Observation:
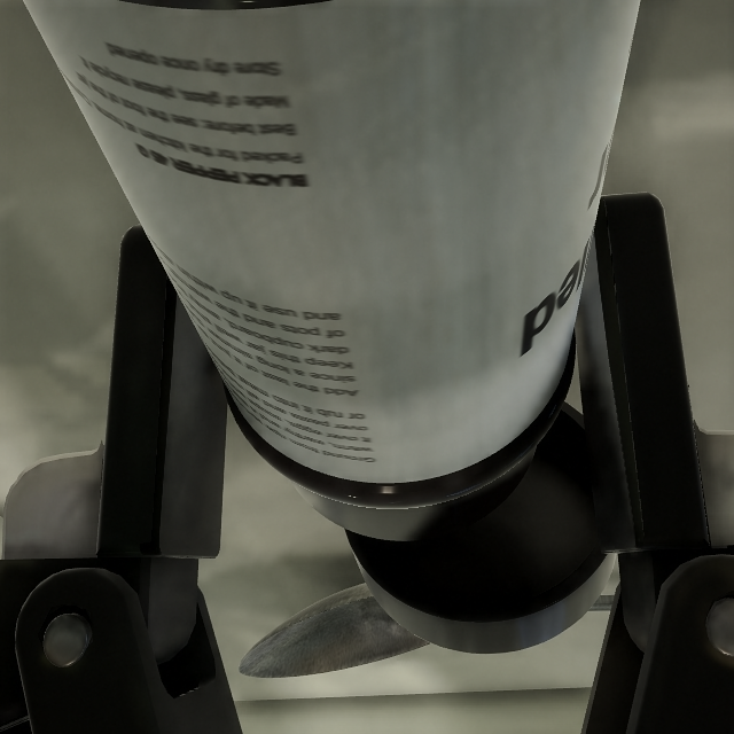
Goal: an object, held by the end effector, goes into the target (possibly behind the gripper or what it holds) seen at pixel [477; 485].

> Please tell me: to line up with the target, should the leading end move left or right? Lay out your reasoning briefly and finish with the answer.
Leading end at (405, 413), target at (477, 485)
Gap along the axis ≈ 15.8 mm
Pushed straight in, it lands at (419, 470)
Its miss has a component of 54.2 px left
Scale that way ≈ 6.2 px/mm
Offset = 54.2 / 6.2 = 8.7 mm
So: Right
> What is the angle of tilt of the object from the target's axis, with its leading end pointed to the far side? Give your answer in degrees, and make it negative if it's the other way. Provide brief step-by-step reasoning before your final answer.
Leading end at (405, 413)
50 mm back along its center line: (369, 168)
If it were straight, that would be at (335, 120)
The difference has a component of 47.7 px to the near side
At about 5.74 px/mm, that's 47.7 / 5.74 = 8.3 mm
Its back end leans asin(8.3 / 50) = 10° that way, so its leading end points to the far side
So: 10
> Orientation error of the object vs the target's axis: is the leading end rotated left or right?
Left
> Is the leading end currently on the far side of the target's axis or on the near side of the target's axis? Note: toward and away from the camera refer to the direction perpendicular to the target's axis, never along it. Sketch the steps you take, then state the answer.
Leading end at (405, 413), target at (477, 485)
Gap along the axis ≈ 15.8 mm
Pushed straight in, it lands at (419, 470)
Its miss has a component of 25.4 px to the far side
Scale that way ≈ 5.28 px/mm
Offset = 25.4 / 5.28 = 4.8 mm
So: Far side
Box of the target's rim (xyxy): [355, 386, 609, 606]
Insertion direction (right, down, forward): [0.18, 0.64, 0.75]
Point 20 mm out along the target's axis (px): (466, 410)
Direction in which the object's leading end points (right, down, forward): [0.11, 0.51, 0.85]
